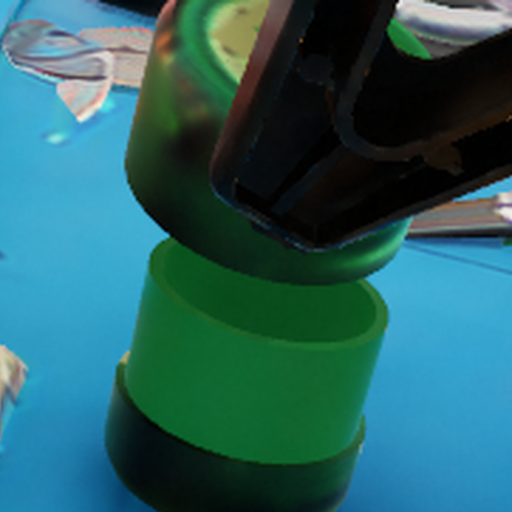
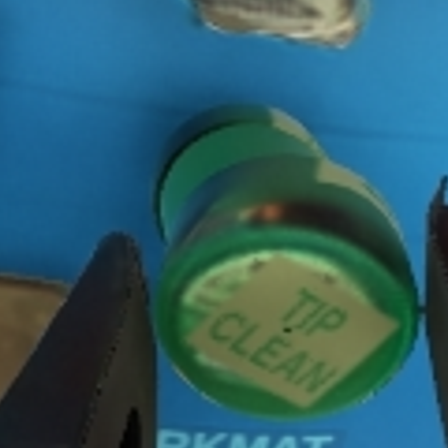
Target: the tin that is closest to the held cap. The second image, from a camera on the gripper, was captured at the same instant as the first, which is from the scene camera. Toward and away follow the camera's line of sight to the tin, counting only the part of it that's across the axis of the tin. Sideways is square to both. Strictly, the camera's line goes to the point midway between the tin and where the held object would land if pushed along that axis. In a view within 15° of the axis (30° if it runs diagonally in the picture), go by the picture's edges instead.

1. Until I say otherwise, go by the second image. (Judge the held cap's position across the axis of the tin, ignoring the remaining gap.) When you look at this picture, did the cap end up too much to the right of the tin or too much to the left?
right
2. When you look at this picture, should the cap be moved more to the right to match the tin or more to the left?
left
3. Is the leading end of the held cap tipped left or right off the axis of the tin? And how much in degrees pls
right, 11°
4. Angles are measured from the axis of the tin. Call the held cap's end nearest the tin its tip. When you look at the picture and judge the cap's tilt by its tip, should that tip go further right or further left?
The tip should go further left.
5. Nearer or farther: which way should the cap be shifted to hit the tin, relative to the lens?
Farther
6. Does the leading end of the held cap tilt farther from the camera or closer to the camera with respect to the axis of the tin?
farther
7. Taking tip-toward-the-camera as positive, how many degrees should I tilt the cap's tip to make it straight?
4 degrees
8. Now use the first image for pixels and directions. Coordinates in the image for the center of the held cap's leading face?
(267, 191)
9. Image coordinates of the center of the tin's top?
(270, 287)
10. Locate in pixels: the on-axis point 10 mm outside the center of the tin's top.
(291, 200)
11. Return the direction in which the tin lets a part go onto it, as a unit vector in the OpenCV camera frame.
[-0.27, 0.78, 0.57]
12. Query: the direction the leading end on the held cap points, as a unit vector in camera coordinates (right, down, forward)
[-0.30, 0.64, 0.71]
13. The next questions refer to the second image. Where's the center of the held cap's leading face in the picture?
(285, 260)
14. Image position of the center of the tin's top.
(265, 243)
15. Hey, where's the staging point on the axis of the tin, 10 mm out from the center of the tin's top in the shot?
(280, 276)
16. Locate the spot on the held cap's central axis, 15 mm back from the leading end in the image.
(287, 320)
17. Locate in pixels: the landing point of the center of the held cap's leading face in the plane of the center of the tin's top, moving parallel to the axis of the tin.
(269, 226)
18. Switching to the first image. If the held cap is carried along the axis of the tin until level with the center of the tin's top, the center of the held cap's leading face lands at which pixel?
(246, 280)
